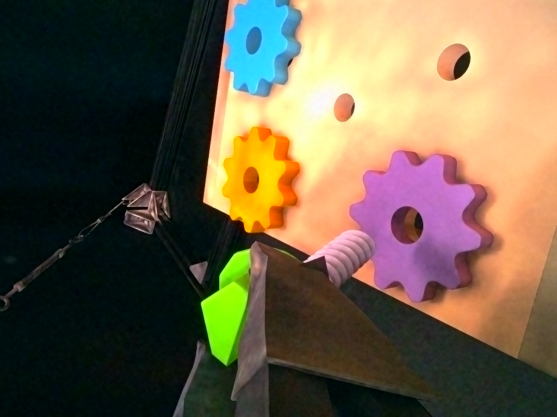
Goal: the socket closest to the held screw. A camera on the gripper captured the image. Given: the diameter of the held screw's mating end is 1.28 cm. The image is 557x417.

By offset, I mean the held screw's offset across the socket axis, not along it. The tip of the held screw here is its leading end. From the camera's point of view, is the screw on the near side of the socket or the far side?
The far side.

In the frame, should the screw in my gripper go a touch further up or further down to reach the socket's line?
up

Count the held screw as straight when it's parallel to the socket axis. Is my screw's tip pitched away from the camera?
Yes.

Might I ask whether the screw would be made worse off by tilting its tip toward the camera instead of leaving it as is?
No

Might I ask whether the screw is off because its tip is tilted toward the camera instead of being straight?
No

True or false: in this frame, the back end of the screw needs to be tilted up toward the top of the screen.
True

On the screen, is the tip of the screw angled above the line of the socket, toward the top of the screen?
Yes
